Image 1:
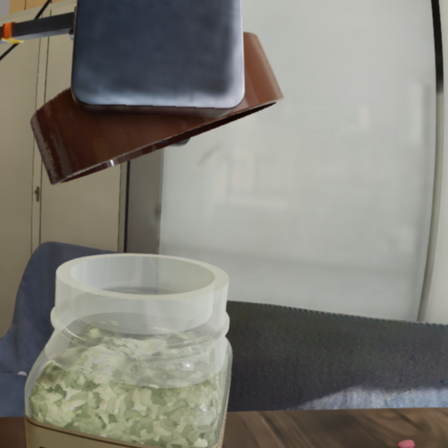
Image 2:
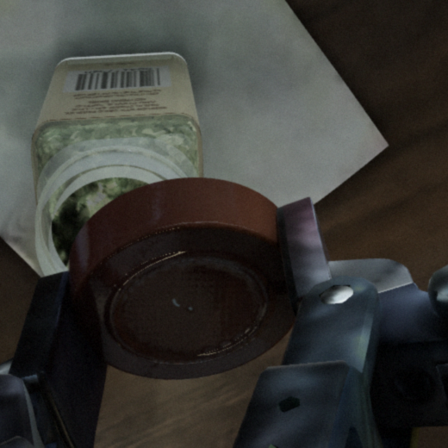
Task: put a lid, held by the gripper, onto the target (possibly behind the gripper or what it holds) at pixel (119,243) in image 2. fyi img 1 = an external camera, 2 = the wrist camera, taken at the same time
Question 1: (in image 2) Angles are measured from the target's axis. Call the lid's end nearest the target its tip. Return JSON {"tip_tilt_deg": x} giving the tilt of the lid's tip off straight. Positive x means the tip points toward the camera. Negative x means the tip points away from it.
{"tip_tilt_deg": 23}
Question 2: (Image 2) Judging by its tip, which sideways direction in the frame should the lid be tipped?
Right
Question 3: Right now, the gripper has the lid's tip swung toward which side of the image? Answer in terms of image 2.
Left
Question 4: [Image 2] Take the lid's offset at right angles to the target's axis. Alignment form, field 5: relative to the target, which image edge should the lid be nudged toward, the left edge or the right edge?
Left edge
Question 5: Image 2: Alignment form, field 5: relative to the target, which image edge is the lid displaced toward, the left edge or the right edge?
Right edge
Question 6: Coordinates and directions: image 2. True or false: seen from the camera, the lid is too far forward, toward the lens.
True
